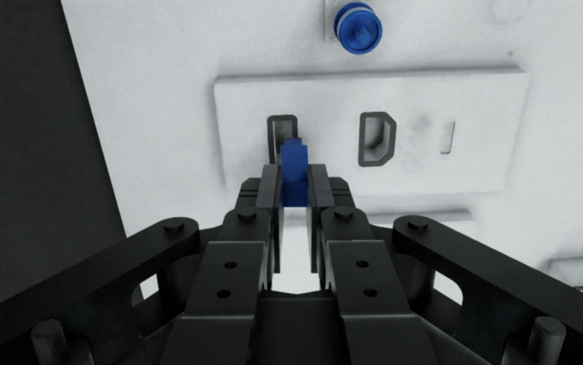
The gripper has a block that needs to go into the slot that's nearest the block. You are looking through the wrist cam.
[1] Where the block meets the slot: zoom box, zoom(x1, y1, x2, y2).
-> zoom(240, 70, 380, 210)
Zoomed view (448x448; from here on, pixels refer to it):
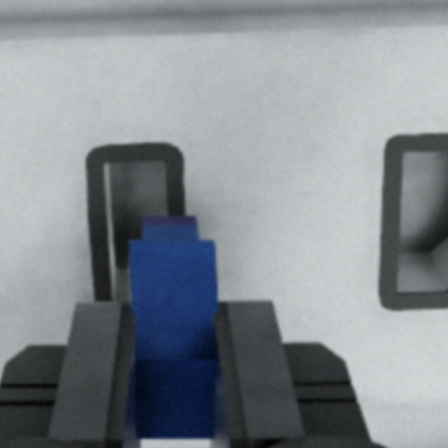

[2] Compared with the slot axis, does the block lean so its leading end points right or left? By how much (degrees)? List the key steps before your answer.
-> Leading end at (169, 282)
20 mm back along its center line: (174, 366)
If it were straight, that would be at (171, 365)
The difference has a component of 2.7 px right
At about 9.16 px/mm, that's 2.7 / 9.16 = 0.3 mm
Its back end leans asin(0.3 / 20) = 1° that way, so its leading end points left
Final answer: Left, 1°

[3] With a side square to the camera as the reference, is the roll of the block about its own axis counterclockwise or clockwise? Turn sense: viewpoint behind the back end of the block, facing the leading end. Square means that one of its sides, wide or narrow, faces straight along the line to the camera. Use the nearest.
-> Clockwise

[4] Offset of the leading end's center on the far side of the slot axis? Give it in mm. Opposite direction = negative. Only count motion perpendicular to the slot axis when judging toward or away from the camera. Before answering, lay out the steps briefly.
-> Leading end at (169, 282), slot at (138, 235)
Gap along the axis ≈ 5.5 mm
Pushed straight in, it lands at (168, 263)
Its miss has a component of 27.3 px away from the camera
Scale that way ≈ 7.31 px/mm
Offset = 27.3 / 7.31 = 3.7 mm
Final answer: 3.7

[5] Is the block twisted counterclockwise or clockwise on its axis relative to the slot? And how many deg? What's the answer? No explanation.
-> Clockwise, 2°

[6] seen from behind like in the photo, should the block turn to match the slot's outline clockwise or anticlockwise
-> anticlockwise

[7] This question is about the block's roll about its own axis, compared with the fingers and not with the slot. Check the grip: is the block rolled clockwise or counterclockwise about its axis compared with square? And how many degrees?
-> 0°
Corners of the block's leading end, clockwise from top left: (141, 215), (196, 214), (195, 347), (143, 347)
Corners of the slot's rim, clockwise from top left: (102, 162), (166, 160), (172, 305), (112, 307)
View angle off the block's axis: 27°
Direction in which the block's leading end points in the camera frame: [-0.02, -0.50, 0.87]
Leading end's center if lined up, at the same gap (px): (138, 255)
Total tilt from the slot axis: 1°
